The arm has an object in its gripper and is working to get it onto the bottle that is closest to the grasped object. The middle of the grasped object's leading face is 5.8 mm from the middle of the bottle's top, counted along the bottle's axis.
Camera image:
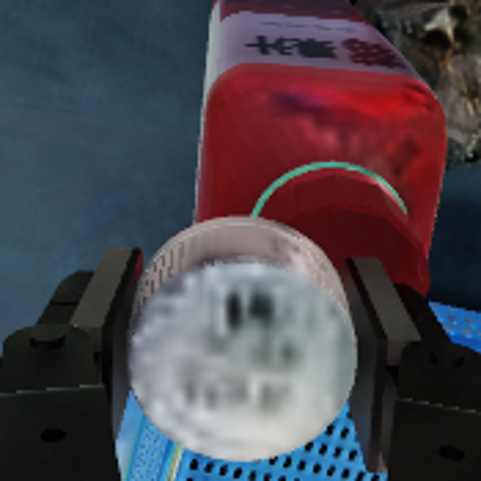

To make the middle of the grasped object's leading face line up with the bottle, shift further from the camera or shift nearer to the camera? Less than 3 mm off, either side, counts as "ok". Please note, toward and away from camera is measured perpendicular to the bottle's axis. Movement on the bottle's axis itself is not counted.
ok
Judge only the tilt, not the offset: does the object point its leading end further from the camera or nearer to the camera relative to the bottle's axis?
Further
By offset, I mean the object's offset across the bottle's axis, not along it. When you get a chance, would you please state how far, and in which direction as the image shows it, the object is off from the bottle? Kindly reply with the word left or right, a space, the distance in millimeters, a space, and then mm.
left 19.9 mm
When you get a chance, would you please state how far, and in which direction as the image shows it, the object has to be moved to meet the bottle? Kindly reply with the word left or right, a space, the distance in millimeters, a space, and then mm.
right 19.9 mm
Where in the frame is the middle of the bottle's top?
(340, 283)
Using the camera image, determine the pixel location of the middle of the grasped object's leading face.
(239, 315)
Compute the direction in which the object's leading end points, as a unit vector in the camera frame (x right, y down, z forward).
[0.02, -0.26, 0.97]
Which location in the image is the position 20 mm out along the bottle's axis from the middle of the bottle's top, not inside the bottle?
(357, 344)
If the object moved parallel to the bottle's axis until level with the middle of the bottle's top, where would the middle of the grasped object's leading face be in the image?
(239, 298)
